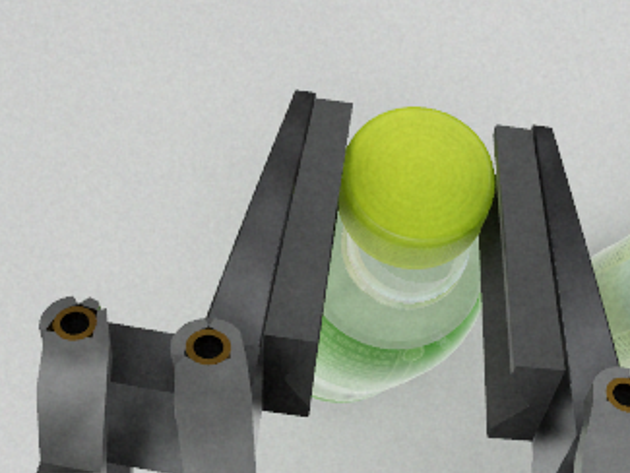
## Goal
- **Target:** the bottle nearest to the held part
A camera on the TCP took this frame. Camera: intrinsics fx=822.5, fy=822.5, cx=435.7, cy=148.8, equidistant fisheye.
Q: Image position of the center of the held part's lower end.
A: [412, 198]
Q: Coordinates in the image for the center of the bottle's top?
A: [420, 227]
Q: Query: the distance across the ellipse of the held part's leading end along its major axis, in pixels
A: 150
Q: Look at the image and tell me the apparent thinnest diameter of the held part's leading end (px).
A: 136
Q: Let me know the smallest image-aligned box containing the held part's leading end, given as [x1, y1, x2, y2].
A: [336, 132, 485, 270]
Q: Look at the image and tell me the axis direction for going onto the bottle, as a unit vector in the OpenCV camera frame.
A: [-0.24, 0.35, 0.91]
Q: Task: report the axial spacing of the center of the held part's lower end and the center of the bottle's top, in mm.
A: 21.1
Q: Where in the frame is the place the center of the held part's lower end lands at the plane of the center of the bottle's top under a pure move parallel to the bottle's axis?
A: [392, 226]
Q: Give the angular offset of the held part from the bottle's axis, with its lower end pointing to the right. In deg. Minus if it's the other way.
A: 6
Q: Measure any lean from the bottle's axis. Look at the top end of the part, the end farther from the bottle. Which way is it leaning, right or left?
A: Left
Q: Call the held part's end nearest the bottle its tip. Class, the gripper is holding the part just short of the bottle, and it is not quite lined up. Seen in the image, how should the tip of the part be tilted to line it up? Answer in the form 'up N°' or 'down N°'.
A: up 6°
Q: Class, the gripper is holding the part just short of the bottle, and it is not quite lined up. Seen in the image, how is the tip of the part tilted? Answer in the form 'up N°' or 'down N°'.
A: down 6°
